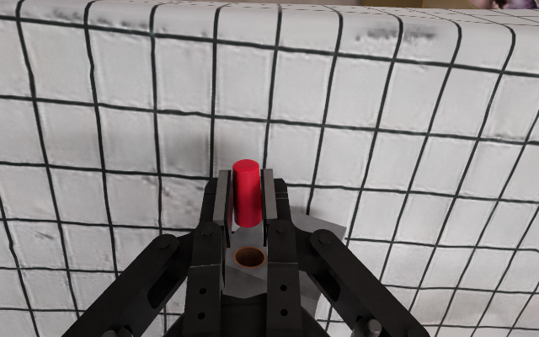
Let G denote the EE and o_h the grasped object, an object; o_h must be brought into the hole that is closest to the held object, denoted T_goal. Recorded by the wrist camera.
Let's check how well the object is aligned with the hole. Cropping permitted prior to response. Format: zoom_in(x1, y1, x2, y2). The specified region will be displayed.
zoom_in(160, 150, 310, 300)
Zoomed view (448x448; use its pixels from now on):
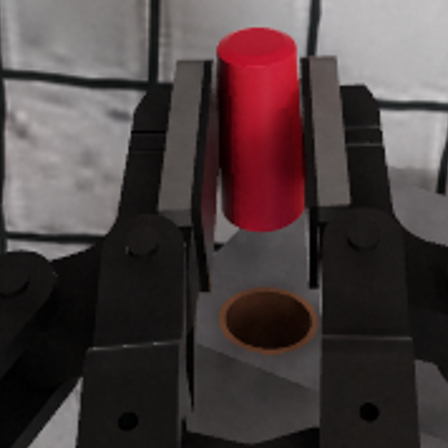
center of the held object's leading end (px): (263, 205)
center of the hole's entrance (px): (268, 319)
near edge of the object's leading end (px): (261, 234)
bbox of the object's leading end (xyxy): [220, 178, 305, 234]
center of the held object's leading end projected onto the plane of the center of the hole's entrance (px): (255, 300)
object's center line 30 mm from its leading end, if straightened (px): (274, 66)
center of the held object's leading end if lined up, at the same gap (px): (277, 223)

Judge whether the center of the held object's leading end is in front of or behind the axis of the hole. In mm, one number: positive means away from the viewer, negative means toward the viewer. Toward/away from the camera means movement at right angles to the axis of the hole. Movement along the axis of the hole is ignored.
5.5

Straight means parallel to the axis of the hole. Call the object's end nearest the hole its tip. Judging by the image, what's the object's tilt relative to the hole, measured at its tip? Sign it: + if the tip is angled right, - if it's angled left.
5°

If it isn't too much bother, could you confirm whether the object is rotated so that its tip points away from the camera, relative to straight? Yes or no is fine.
Yes

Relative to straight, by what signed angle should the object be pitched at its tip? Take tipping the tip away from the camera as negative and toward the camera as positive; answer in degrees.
+6°

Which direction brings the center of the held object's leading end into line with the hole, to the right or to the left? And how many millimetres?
right, 2.9 mm

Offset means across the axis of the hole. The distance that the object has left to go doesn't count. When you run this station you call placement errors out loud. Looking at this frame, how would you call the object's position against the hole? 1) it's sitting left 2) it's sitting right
1
